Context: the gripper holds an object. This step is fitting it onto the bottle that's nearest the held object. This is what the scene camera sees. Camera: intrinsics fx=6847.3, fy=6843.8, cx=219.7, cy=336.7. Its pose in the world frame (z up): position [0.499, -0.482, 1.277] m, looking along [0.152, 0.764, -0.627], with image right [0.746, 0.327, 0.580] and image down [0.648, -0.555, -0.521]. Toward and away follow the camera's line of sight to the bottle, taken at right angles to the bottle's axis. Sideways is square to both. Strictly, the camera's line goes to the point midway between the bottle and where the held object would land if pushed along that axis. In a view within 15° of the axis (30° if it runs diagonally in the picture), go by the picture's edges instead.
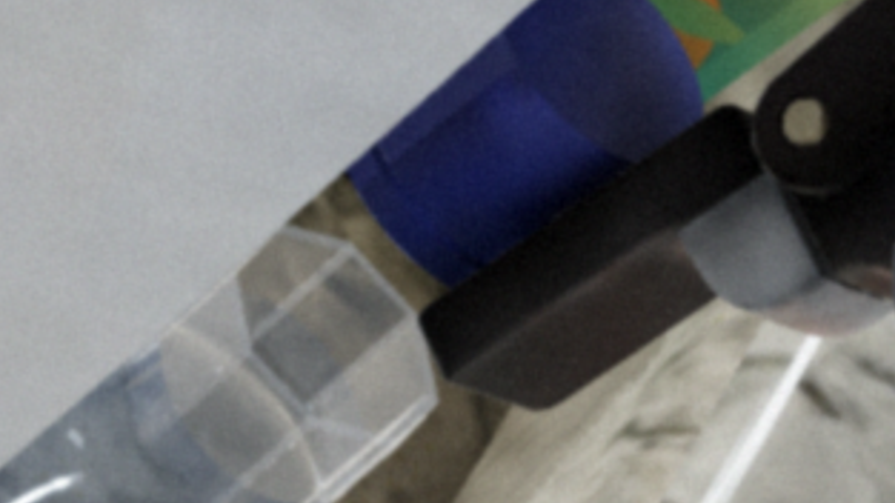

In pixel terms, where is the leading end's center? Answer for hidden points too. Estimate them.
x=454, y=179
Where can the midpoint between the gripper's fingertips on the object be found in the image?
x=393, y=203
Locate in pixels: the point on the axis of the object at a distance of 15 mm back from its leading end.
x=555, y=91
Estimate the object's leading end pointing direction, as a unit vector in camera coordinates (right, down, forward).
[-0.61, 0.53, 0.59]
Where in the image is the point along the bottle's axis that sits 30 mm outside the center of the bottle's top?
x=519, y=169
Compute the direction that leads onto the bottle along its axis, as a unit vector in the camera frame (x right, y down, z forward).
[-0.58, 0.52, 0.63]
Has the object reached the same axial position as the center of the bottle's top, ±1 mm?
no
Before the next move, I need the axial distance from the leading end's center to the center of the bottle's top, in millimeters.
26.5
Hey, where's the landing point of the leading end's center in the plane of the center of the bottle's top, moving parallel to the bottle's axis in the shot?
x=290, y=325
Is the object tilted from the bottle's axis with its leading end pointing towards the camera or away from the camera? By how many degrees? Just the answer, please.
2° towards
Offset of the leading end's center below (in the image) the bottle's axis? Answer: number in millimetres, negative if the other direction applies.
-3.4
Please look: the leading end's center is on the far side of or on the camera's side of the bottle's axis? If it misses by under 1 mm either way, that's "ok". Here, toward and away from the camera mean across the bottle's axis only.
camera's side
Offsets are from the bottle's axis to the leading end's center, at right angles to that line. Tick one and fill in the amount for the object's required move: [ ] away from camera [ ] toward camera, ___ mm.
Away from camera, 4.0 mm
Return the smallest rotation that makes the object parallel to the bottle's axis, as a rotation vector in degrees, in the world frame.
[2, -1, 0]
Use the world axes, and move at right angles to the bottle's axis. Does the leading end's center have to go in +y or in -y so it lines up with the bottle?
+y
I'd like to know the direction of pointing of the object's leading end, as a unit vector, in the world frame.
[-0.02, -0.04, -1.00]
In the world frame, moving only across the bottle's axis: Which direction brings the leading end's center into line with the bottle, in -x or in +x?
+x
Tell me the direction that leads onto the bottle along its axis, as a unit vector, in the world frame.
[0.00, 0.00, -1.00]
